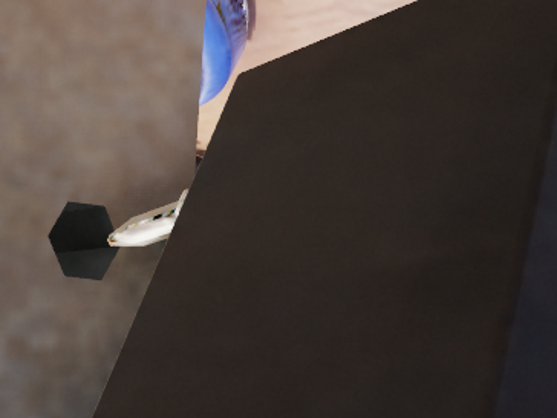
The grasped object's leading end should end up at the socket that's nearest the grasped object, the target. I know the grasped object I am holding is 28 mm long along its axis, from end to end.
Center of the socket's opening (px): (84, 241)
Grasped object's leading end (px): (110, 241)
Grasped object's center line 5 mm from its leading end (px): (150, 226)
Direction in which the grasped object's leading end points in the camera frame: [-0.69, 0.28, 0.66]
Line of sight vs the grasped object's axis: 49.1°
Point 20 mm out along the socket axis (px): (201, 227)
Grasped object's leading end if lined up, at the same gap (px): (100, 239)
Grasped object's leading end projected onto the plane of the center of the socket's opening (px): (94, 243)
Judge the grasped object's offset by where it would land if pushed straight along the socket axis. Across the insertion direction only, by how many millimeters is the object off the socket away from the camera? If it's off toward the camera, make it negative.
+1.0 mm
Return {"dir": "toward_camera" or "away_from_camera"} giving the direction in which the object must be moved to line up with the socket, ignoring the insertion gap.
{"dir": "toward_camera"}
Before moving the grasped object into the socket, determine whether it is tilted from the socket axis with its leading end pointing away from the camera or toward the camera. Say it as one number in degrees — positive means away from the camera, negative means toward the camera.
-19.5
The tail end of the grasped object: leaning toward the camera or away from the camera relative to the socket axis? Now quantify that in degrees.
Away, 19.5°
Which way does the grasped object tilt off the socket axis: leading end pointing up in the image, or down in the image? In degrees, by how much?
Down, 10.0°
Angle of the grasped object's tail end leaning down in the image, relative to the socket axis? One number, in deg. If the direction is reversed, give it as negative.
-10.0
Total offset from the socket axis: 1.1 mm
